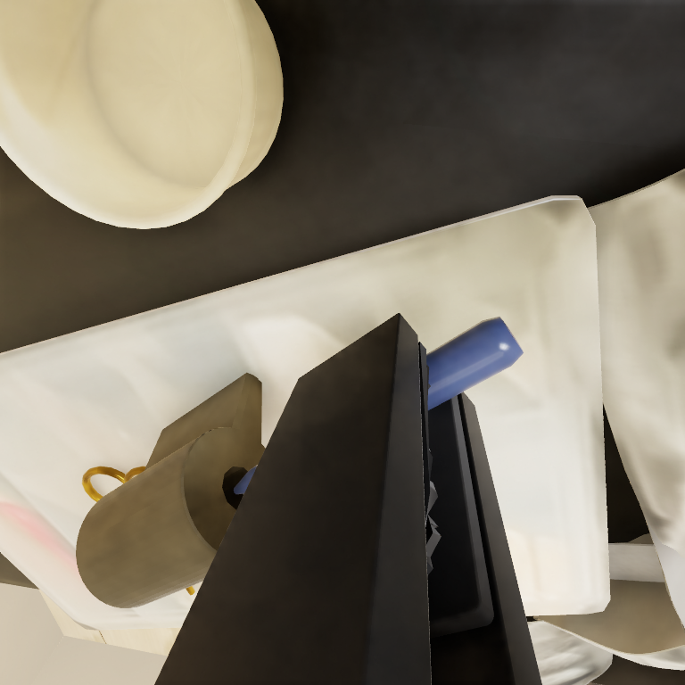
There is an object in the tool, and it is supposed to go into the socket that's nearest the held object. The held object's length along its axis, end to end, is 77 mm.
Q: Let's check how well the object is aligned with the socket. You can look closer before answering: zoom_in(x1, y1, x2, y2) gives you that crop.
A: zoom_in(190, 450, 300, 560)
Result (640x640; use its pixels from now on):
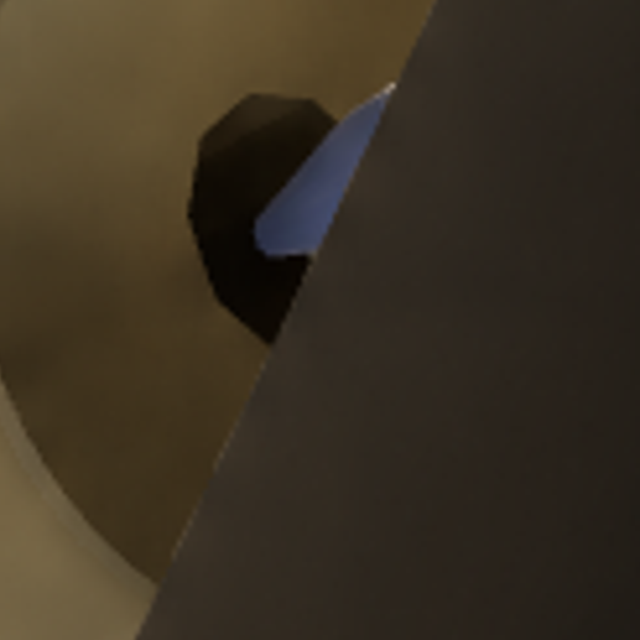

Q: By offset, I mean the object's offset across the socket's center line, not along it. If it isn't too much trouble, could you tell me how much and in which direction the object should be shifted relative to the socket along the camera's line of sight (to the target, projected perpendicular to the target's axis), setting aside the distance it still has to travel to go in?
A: 3.7 mm away from the camera

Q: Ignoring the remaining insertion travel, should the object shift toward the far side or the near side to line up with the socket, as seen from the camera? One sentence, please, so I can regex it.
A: It should shift toward the far side.
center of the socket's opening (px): [296, 221]
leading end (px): [271, 235]
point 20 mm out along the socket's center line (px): [612, 58]
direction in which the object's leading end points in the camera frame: [-0.76, 0.52, 0.39]
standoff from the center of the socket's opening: 2.0 mm
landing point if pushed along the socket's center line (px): [241, 250]
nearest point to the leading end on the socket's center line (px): [325, 206]
